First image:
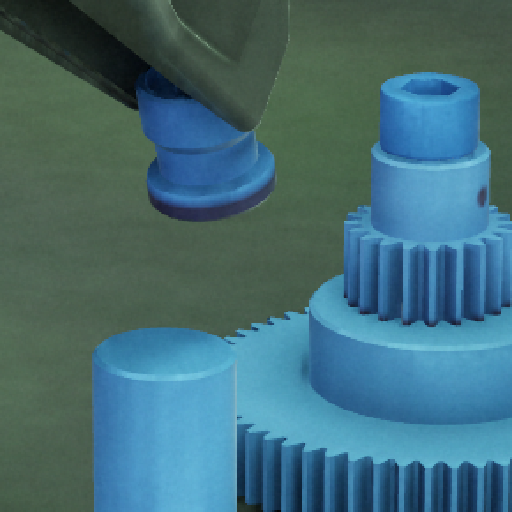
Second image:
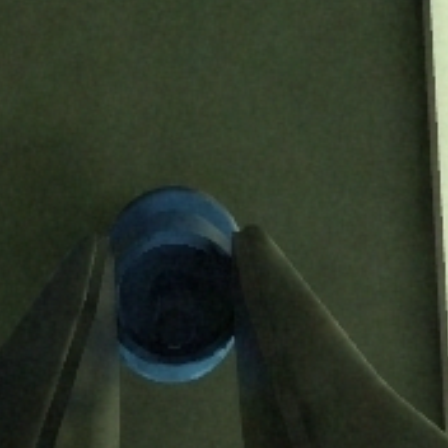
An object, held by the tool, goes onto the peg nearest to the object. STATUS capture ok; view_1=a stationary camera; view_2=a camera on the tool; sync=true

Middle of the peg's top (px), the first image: (164, 351)
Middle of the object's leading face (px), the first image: (213, 191)
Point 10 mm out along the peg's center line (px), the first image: (164, 266)
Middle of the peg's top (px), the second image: (172, 314)
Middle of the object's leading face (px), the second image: (174, 251)
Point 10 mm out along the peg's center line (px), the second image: (173, 326)
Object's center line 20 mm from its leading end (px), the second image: (175, 320)
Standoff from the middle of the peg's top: 16.4 mm
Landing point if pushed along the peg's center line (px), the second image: (172, 239)
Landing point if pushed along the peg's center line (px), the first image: (213, 329)
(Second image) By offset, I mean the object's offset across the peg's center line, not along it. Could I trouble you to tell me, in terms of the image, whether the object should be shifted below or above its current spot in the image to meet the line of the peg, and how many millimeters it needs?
Below, 8.7 mm
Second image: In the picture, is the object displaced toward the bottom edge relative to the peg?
No
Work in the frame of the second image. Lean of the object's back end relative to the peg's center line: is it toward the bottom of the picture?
Yes
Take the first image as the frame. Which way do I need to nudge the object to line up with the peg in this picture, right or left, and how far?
Left, 5.4 mm
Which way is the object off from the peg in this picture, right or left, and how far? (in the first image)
Right, 5.4 mm
